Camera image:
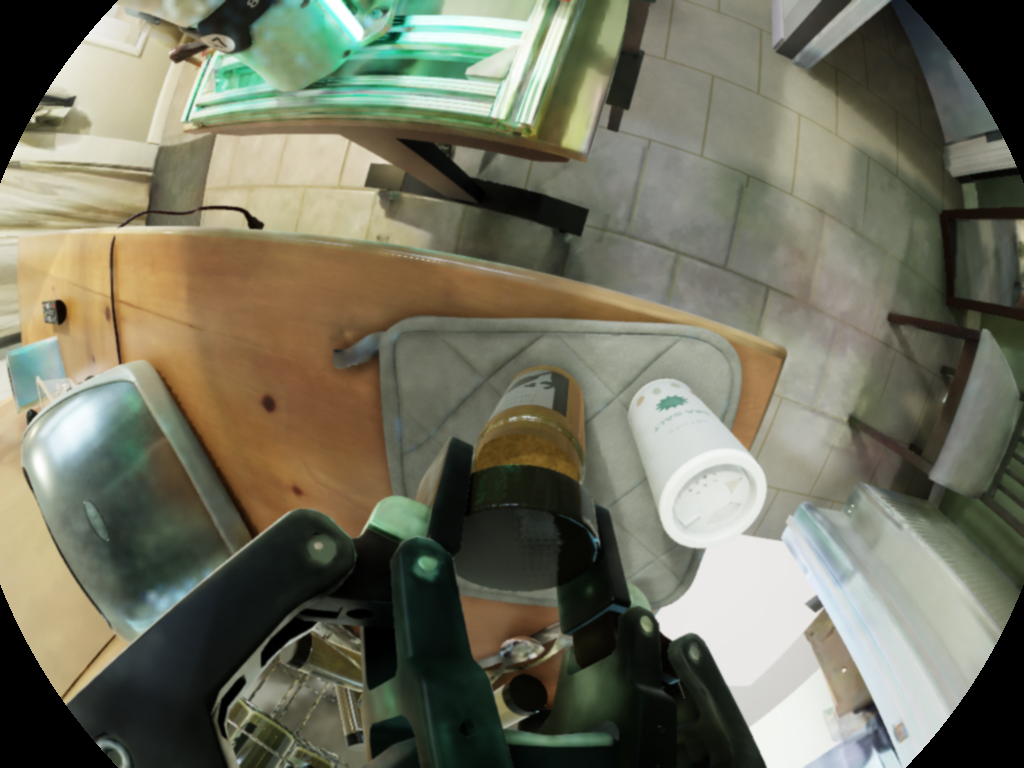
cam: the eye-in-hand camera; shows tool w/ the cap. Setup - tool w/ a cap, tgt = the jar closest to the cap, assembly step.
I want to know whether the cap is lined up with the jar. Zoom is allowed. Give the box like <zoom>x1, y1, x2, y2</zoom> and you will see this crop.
<zoom>340, 400, 630, 690</zoom>
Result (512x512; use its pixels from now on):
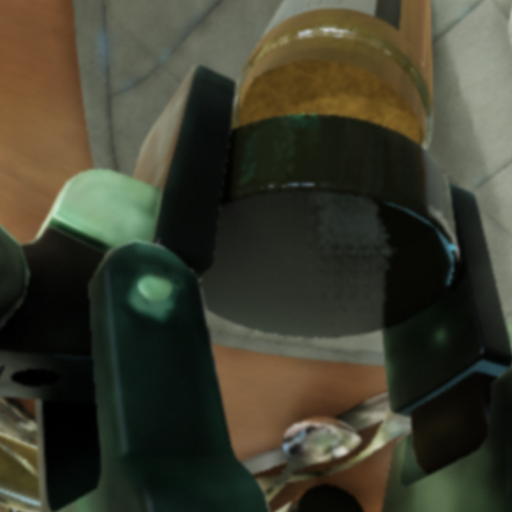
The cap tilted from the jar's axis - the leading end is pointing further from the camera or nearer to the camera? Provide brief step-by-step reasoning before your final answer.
Leading end at [314, 207]
10 mm back along its center line: [313, 257]
If it were straight, that would be at [305, 245]
The difference has a component of 11.4 px further from the camera
At about 4.82 px/mm, that's 11.4 / 4.82 = 2.4 mm
Its back end leans asin(2.4 / 10) = 14° that way, so its leading end points nearer to the camera
Answer: Nearer
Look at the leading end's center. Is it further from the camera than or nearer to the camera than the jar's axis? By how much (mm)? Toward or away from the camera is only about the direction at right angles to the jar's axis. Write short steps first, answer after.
Leading end at [314, 207], jar at [328, 131]
Gap along the axis ≈ 30.0 mm
Pushed straight on, it lands at [337, 120]
Its miss has a component of 12.9 px nearer to the camera
Scale that way ≈ 4.22 px/mm
Offset = 12.9 / 4.22 = 3.1 mm
Answer: 3.1 mm nearer
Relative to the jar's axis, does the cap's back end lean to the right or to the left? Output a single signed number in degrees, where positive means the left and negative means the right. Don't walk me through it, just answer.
-10
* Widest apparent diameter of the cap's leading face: 269 px
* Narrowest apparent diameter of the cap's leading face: 164 px
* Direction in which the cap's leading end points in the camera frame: [0.04, -0.53, 0.85]
